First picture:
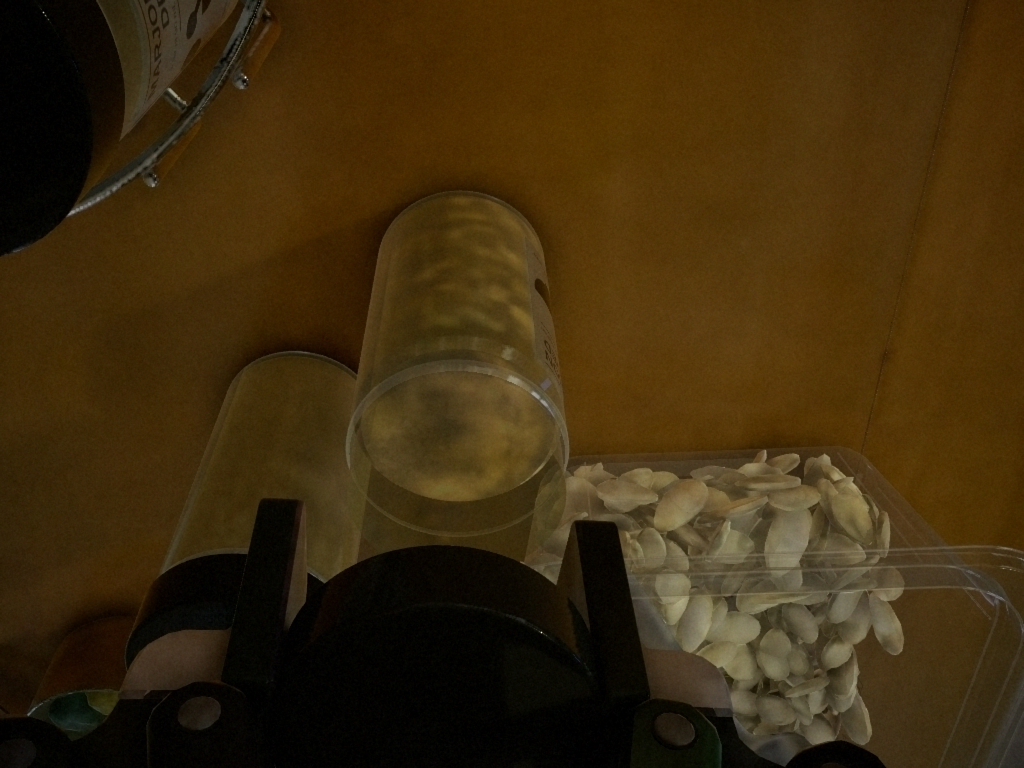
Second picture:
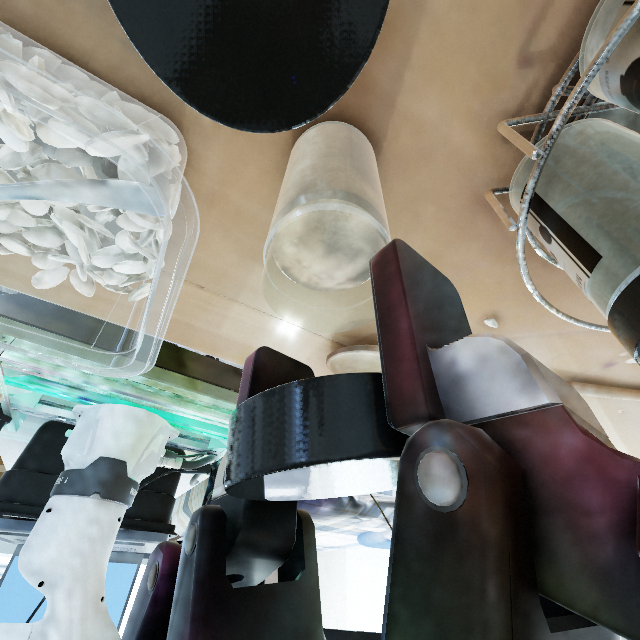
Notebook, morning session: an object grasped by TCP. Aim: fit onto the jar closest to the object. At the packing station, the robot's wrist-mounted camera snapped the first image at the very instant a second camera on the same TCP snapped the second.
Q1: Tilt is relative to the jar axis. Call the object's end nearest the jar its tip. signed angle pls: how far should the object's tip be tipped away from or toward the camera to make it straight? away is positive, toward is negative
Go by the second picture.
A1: +7°

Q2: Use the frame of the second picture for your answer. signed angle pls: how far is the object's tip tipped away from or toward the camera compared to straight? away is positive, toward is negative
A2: -7°

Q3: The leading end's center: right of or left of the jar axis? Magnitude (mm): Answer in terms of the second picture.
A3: right, 3 mm

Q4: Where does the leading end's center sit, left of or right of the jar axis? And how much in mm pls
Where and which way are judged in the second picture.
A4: right, 3 mm

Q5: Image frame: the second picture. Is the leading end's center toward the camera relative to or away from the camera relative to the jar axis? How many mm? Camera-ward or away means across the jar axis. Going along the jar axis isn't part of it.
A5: 0 mm

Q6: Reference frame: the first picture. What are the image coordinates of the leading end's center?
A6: (439, 672)

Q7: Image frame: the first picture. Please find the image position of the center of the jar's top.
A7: (457, 499)

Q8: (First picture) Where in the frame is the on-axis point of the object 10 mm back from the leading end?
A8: (438, 725)

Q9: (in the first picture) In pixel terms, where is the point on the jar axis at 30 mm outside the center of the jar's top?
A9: (452, 633)

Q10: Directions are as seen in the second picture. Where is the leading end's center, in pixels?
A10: (337, 418)

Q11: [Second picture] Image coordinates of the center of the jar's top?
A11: (326, 292)

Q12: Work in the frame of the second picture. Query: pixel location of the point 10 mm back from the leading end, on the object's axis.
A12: (343, 469)

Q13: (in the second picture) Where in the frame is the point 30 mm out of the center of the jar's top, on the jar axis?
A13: (323, 379)

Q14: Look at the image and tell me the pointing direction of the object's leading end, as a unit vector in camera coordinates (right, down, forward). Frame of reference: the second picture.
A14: [-0.09, -0.81, 0.58]

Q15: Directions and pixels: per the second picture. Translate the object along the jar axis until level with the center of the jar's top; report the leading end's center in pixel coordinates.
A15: (337, 293)

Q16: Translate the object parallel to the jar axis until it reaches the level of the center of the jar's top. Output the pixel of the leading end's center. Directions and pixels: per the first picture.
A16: (448, 487)
